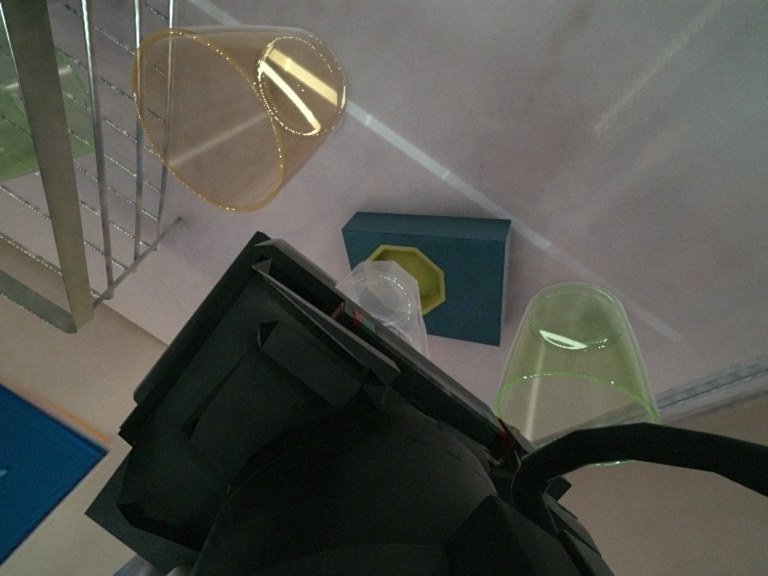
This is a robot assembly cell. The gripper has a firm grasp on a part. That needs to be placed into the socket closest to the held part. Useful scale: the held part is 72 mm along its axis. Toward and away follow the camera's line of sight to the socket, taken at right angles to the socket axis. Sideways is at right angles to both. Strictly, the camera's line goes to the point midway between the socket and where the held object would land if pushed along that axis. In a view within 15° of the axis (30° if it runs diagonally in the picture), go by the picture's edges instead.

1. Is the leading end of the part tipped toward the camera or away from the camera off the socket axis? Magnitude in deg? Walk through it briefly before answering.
If it were straight, the part would be seen about 47° from end-on
It's seen about 29° from end-on
Its tail end leans 47 - 29 = 18° toward the camera, so its leading end points away from the camera
Answer: away, 18°

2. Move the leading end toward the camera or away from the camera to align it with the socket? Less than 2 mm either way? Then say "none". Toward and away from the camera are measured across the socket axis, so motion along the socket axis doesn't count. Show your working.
Leading end at [381, 295], socket at [403, 281]
Gap along the axis ≈ 26.1 mm
Pushed straight in, it lands at [396, 269]
Its miss has a component of 6.7 px toward the camera
Scale that way ≈ 1.14 px/mm
Offset = 6.7 / 1.14 = 5.9 mm
Answer: away

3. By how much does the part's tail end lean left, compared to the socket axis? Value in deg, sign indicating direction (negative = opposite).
-6

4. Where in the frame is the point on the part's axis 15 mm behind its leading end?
[377, 307]

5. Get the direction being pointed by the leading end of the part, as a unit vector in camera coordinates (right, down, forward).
[0.15, -0.43, 0.89]

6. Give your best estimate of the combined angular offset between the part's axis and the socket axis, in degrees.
19°
